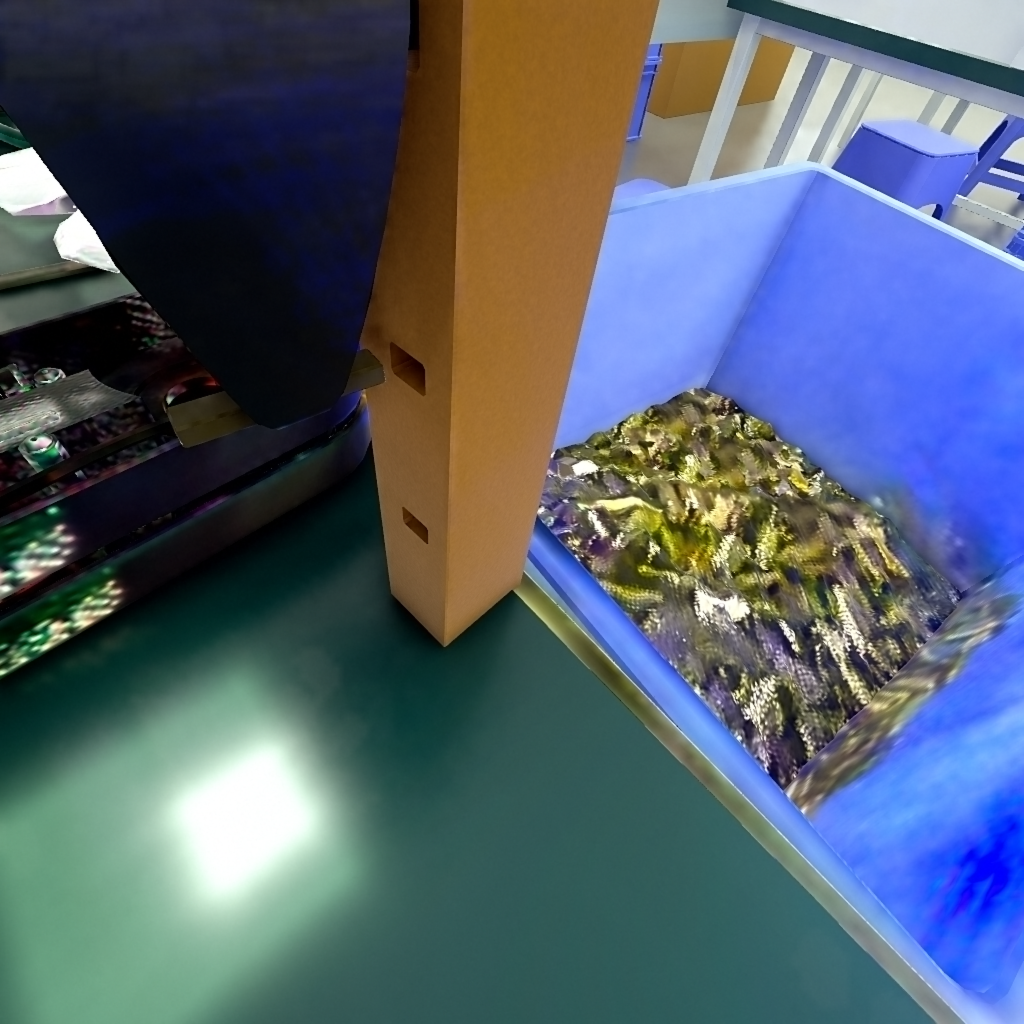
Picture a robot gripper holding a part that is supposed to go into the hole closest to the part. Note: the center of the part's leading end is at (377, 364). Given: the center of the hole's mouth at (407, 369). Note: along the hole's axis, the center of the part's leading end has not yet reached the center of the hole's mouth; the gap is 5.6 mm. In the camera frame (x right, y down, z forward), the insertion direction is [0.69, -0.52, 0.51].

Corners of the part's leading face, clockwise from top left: (367, 346), (383, 363), (387, 383), (370, 365)
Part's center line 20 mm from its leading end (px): (249, 405)
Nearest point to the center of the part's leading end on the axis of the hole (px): (380, 382)
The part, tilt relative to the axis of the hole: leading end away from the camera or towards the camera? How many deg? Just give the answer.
9.4° towards
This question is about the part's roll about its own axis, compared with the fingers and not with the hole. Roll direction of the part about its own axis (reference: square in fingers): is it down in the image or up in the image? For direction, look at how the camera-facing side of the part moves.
Down
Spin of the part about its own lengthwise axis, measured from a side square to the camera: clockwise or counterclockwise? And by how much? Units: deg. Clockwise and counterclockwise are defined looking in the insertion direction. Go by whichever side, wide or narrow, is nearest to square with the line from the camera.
32.6° clockwise
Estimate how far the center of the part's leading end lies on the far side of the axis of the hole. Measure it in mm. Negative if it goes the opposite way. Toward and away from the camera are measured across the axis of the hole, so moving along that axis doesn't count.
-1.6
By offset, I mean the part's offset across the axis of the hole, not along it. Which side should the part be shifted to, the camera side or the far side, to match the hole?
The far side, 1.6 mm.
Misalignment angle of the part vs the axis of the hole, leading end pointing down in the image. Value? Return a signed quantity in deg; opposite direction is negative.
6.8
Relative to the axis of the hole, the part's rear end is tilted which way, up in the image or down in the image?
Up
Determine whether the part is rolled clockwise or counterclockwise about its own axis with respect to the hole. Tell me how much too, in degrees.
6.4° counterclockwise
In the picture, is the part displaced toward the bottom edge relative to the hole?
No
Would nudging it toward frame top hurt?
Yes
